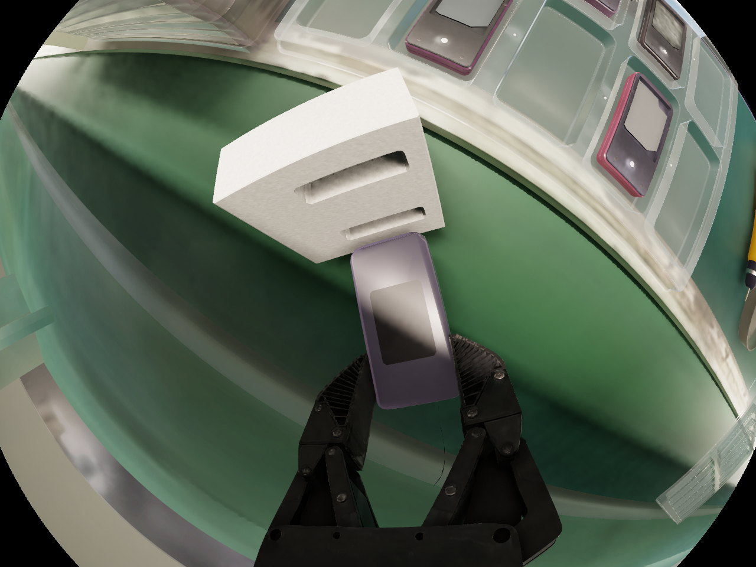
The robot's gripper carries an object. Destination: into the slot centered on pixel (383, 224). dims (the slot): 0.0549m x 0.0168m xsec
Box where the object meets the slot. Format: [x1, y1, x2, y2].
[250, 160, 550, 460]
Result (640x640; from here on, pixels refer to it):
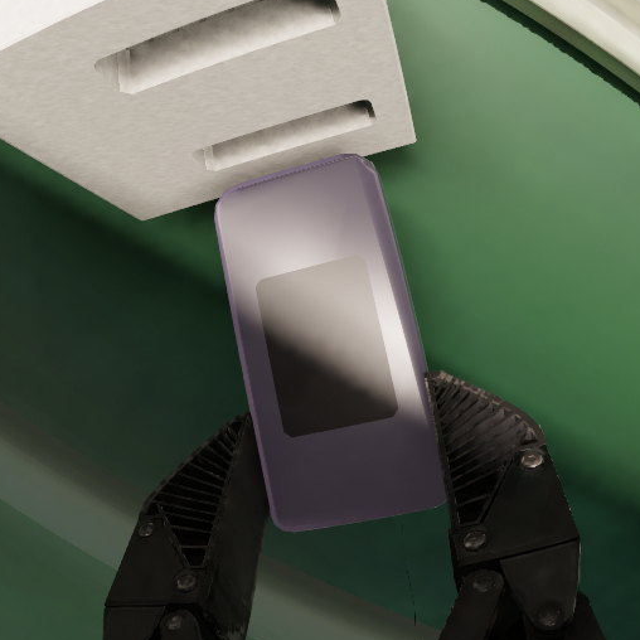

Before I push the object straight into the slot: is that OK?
Not yet. Swing the object's rear end 3° toward the camera, pivoting on its leading end. Shift the object 20.2 mm toward the camera. Then push it straight in.
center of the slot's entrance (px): [284, 136]
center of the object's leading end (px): [292, 174]
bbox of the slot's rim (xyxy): [188, 97, 378, 172]
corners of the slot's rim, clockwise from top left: [188, 152], [369, 97], [378, 123], [210, 172]
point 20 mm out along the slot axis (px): [297, 198]
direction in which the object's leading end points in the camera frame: [-0.19, -0.95, 0.24]
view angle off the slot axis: 62°
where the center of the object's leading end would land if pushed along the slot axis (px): [290, 164]
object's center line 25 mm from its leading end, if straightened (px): [307, 246]
